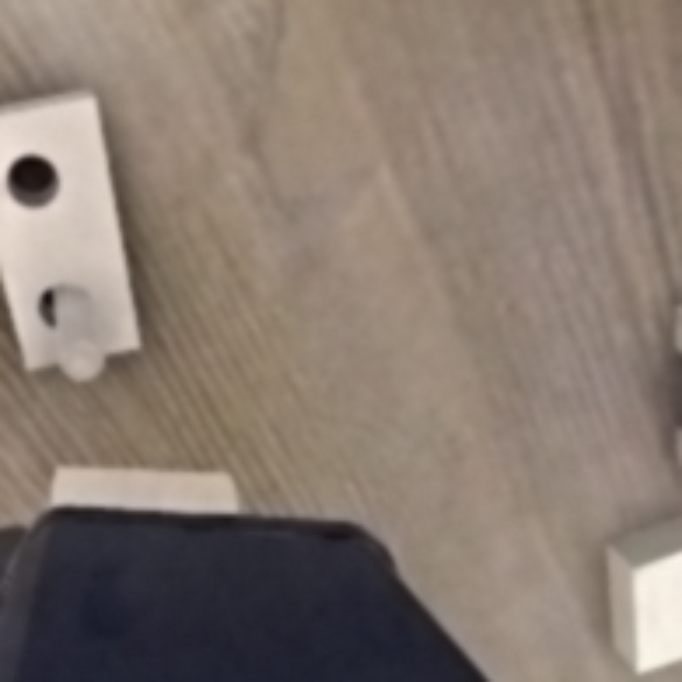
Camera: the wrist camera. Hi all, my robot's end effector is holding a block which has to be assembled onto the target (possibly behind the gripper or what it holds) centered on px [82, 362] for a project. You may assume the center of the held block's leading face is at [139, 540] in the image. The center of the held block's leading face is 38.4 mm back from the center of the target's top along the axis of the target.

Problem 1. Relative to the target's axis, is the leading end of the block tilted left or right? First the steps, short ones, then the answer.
Leading end at [139, 540]
10 mm back along its center line: [141, 574]
If it were straight, that would be at [147, 577]
The difference has a component of 6.1 px left
At about 6.06 px/mm, that's 6.1 / 6.06 = 1.0 mm
Its rear end leans asin(1.0 / 10) = 6° that way, so its leading end points right
Answer: right
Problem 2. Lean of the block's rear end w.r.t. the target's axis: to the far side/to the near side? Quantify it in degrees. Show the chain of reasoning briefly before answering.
Leading end at [139, 540]
10 mm back along its center line: [141, 574]
If it were straight, that would be at [147, 577]
The difference has a component of 3.4 px to the near side
At about 4.62 px/mm, that's 3.4 / 4.62 = 0.7 mm
Its rear end leans asin(0.7 / 10) = 4° that way, so its leading end points to the far side
Answer: 4 degrees to the near side
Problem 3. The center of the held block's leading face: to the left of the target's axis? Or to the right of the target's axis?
right
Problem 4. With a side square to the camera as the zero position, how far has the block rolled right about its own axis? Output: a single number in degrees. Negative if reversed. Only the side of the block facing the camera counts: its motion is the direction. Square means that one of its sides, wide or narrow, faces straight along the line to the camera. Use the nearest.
4
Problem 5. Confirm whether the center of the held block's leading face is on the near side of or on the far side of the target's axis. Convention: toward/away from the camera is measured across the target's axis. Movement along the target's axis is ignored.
far side
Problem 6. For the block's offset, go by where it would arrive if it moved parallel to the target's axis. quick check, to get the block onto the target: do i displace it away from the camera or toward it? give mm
toward the camera, 17.7 mm
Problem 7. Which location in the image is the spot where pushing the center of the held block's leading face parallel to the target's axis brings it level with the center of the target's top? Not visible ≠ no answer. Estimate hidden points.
[117, 431]
